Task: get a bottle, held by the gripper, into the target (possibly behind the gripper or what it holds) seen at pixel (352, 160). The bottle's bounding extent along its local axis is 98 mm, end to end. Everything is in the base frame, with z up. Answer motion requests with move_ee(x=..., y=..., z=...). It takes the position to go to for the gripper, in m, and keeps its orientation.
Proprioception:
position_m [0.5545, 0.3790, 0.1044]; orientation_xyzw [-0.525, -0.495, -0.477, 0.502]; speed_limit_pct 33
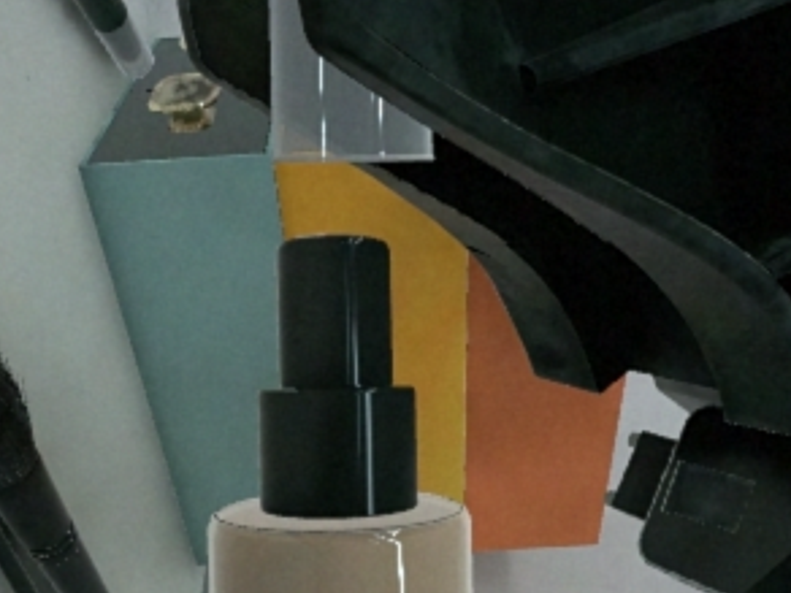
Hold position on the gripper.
move_ee(x=0.5545, y=0.3790, z=0.1044)
